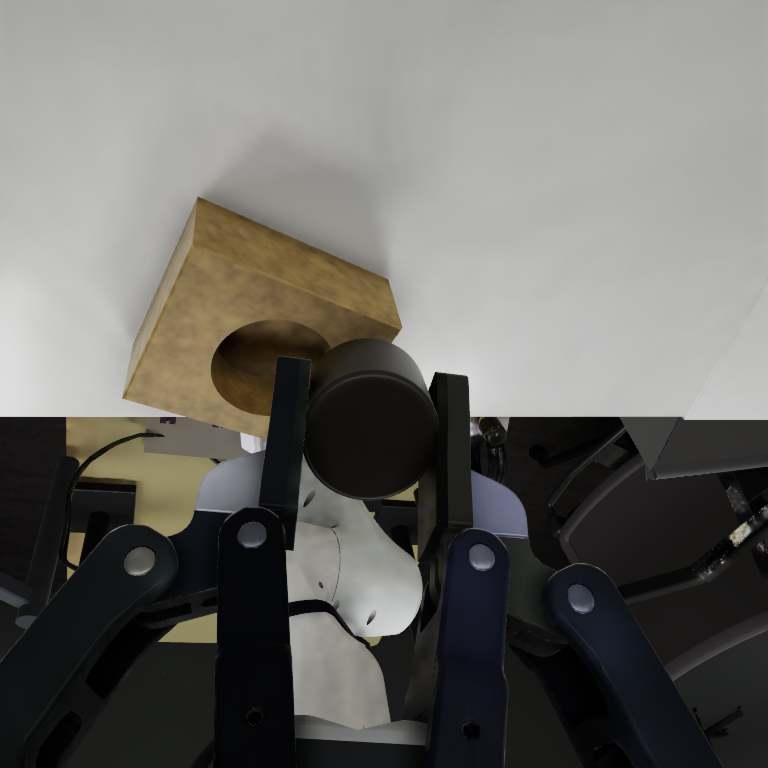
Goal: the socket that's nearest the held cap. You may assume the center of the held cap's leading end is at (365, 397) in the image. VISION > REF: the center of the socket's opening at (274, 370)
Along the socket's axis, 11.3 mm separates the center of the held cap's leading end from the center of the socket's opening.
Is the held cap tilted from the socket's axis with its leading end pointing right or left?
right
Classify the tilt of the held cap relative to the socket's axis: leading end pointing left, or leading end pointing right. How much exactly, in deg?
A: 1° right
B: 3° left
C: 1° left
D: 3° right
D
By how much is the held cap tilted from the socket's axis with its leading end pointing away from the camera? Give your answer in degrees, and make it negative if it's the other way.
24
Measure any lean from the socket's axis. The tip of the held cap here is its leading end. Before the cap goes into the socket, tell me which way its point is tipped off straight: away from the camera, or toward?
Away
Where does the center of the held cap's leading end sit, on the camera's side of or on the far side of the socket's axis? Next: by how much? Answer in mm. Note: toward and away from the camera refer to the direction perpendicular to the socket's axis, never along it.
far side, 2.8 mm
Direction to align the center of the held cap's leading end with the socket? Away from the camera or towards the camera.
towards
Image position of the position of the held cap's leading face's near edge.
(360, 337)
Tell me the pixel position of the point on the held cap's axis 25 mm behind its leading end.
(371, 434)
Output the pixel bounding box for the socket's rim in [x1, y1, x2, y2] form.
[210, 319, 335, 415]
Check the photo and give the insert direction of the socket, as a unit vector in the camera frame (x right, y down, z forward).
[-0.15, -0.65, 0.74]
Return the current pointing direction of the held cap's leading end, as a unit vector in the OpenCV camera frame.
[-0.08, -0.29, 0.95]
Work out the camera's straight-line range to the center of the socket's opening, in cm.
17.3 cm
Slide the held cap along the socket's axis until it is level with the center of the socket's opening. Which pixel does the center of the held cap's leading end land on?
(359, 368)
